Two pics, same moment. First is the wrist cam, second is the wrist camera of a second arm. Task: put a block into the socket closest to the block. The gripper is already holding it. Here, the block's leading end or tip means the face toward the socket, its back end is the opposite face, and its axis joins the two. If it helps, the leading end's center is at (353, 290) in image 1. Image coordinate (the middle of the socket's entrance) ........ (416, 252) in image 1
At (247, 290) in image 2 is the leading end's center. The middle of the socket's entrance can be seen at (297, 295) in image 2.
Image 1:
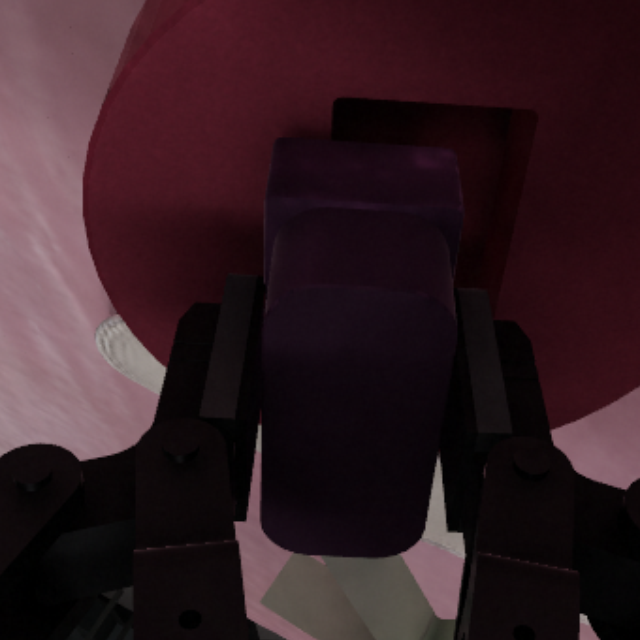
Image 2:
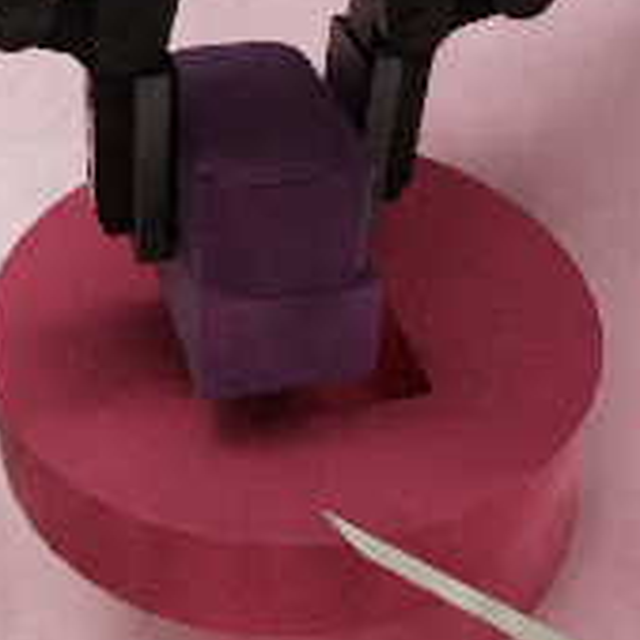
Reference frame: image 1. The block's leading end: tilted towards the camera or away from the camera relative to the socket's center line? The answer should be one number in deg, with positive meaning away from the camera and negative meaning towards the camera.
6
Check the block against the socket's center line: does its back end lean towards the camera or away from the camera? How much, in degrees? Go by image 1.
towards, 6°
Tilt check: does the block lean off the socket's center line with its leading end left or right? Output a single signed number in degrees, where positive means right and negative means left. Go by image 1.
-1
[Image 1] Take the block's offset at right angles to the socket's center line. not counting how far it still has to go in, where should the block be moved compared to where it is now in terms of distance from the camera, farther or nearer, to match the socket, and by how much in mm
nearer, 3.3 mm
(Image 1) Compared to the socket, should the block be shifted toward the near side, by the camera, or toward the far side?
Toward the near side, 3.3 mm.
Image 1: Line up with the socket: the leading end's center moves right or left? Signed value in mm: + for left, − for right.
-11.9
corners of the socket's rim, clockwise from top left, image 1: (332, 96), (540, 110), (481, 373), (319, 364)
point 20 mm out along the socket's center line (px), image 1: (419, 326)
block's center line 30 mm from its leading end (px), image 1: (351, 399)
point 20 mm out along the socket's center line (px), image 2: (306, 215)
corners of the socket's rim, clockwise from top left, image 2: (180, 213), (334, 193), (434, 393), (253, 426)
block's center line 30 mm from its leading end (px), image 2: (254, 150)
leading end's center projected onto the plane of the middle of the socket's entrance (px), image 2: (246, 318)
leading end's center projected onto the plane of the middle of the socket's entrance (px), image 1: (354, 265)
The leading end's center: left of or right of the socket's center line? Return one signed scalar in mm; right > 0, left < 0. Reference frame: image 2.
-9.8
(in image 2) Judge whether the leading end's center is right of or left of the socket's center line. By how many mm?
left, 9.8 mm
